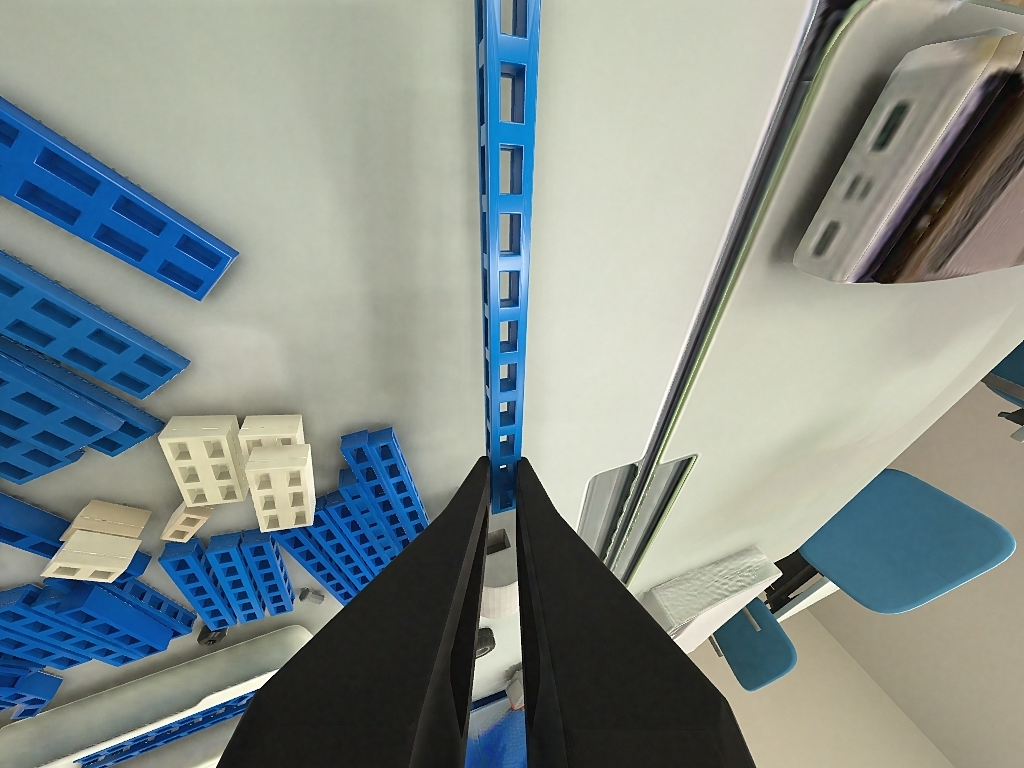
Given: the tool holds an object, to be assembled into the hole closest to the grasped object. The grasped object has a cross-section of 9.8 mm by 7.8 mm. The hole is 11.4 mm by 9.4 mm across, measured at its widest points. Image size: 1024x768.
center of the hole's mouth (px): (495, 541)
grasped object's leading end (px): (502, 503)
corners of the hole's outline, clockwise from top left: (480, 535), (504, 528), (511, 547), (486, 555)
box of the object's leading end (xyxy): [486, 491, 519, 515]
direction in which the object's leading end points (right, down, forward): [-0.02, 0.87, 0.49]
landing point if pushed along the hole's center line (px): (502, 558)
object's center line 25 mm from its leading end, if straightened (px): (503, 456)
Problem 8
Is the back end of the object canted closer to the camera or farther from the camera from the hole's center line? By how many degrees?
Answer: 8° farther
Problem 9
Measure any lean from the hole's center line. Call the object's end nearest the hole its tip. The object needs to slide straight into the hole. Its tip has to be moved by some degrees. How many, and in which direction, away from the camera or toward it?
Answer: 8 degrees, away from the camera.
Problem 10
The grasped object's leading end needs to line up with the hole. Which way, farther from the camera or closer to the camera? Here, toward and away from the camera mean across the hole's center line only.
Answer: farther
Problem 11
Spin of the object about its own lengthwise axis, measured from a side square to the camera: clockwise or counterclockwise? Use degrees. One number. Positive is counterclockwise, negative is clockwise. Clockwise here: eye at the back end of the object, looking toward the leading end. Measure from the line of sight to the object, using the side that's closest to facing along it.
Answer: 18
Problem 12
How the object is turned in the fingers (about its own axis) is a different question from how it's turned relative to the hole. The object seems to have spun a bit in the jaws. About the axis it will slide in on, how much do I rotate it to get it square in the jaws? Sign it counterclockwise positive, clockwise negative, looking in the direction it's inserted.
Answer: -19°
